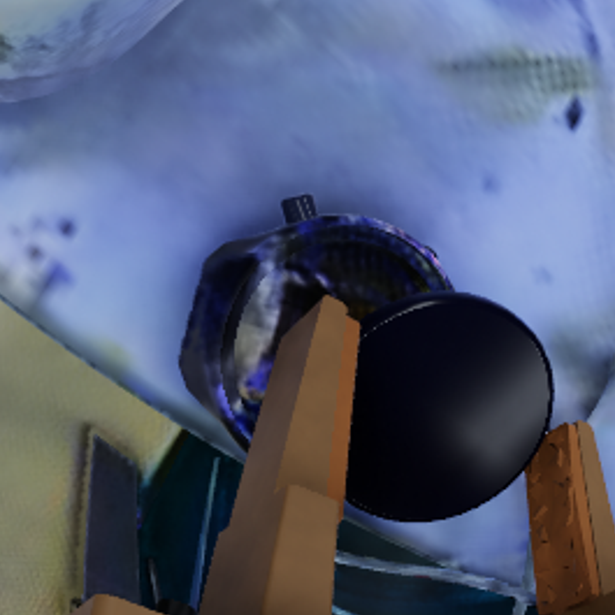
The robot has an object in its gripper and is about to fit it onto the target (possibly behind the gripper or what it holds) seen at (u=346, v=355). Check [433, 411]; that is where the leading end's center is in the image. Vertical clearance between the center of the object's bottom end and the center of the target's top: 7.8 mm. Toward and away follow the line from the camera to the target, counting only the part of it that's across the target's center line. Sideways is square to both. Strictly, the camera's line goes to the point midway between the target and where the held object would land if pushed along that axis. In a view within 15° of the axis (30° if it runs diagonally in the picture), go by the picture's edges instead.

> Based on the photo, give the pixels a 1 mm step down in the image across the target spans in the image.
5.7
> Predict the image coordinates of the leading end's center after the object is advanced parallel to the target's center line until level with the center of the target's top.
[411, 401]
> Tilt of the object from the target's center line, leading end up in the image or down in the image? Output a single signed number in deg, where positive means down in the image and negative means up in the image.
-17
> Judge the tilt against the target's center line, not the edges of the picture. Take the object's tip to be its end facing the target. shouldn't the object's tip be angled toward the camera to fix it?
yes
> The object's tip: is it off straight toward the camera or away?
Away, by 4°.
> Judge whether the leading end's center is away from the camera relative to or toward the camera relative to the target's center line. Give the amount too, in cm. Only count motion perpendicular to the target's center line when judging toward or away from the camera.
away, 1.57 cm
